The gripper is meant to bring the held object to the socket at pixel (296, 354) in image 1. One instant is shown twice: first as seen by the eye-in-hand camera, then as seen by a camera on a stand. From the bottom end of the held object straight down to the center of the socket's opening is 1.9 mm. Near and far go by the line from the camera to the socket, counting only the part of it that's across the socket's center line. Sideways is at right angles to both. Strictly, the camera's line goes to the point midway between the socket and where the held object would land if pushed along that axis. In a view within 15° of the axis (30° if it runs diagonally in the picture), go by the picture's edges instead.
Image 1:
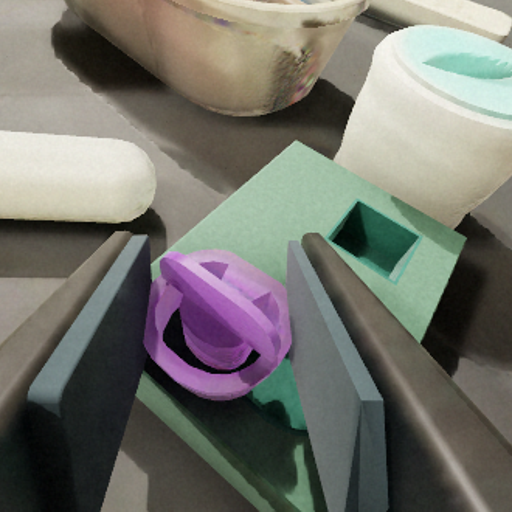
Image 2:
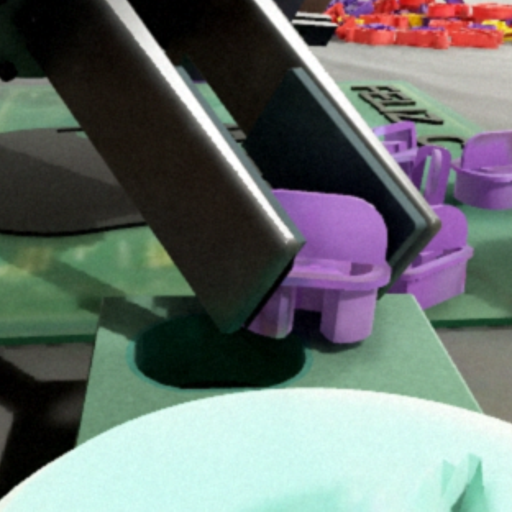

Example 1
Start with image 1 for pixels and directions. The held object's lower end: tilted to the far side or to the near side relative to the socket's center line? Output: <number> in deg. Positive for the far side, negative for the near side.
4
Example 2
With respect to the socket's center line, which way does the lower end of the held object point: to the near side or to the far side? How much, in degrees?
4° to the far side
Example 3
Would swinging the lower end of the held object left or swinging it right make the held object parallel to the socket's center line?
left
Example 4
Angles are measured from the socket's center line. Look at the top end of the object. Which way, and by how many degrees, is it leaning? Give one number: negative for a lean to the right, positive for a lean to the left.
+6°
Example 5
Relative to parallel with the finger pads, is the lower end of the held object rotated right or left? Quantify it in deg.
0°
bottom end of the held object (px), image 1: (218, 336)
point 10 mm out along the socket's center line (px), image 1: (309, 335)
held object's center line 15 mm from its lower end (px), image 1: (217, 303)
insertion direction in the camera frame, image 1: [-0.15, 0.62, 0.77]
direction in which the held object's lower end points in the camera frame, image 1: [-0.02, 0.61, 0.79]
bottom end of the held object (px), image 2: (301, 317)
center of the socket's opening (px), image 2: (219, 350)
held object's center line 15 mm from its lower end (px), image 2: (311, 238)
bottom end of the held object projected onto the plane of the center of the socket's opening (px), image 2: (300, 327)
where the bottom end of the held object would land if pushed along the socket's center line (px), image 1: (217, 340)
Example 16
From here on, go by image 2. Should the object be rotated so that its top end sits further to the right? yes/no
no
